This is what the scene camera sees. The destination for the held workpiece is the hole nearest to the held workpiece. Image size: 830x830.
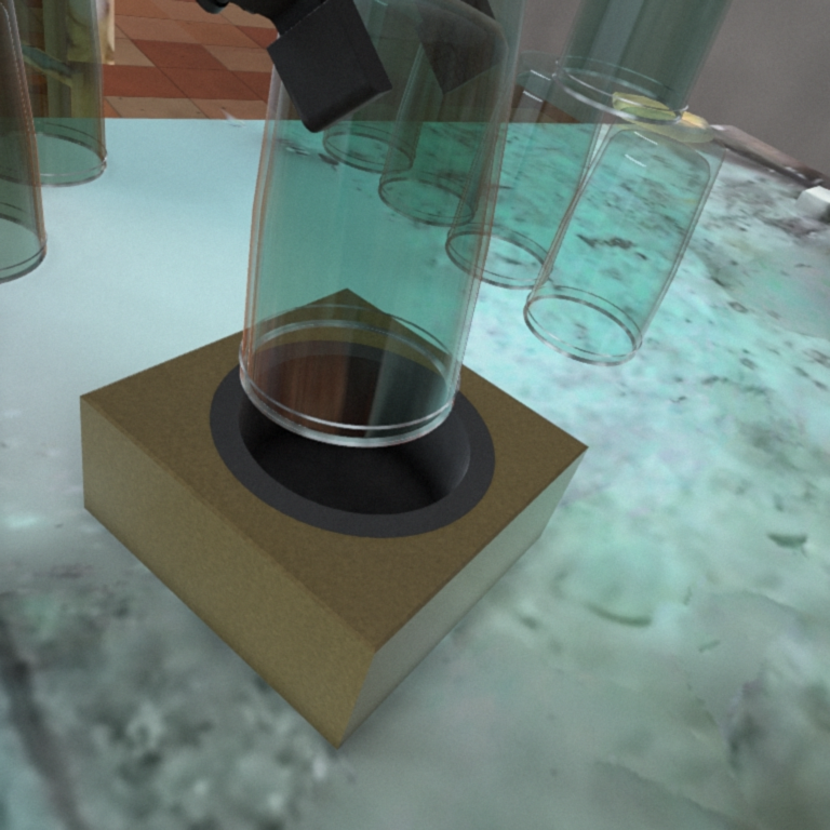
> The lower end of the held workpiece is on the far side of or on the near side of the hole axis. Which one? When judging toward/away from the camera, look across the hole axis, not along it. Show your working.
Bottom at [349, 379], hole at [357, 425]
Gap along the axis ≈ 10.6 mm
Pushed straight in, it lands at [342, 405]
Its miss has a component of 15.7 px to the far side
Scale that way ≈ 2.08 px/mm
Offset = 15.7 / 2.08 = 7.5 mm
Final answer: far side
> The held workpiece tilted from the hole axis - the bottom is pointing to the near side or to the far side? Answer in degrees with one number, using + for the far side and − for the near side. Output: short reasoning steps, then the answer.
If it were straight, the held workpiece would be seen about 53° from end-on
It's seen about 56° from end-on
Its top leans 56 - 53 = 3° to the far side, so its bottom points to the near side
Final answer: -3
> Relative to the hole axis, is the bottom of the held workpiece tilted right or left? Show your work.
Bottom at [349, 379]
50 mm back along its center line: [373, 222]
If it were straight, that would be at [386, 230]
The difference has a component of 14.7 px left
At about 3.85 px/mm, that's 14.7 / 3.85 = 3.8 mm
Its top leans asin(3.8 / 50) = 4° that way, so its bottom points right
Final answer: right
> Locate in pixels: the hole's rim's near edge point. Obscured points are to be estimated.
[337, 509]
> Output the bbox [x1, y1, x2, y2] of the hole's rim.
[238, 354, 470, 514]
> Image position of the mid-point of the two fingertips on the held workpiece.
[416, 76]
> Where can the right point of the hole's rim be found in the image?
[470, 454]
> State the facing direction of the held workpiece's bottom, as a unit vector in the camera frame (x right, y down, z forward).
[-0.18, 0.79, 0.58]
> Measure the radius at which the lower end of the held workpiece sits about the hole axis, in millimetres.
9.6 mm
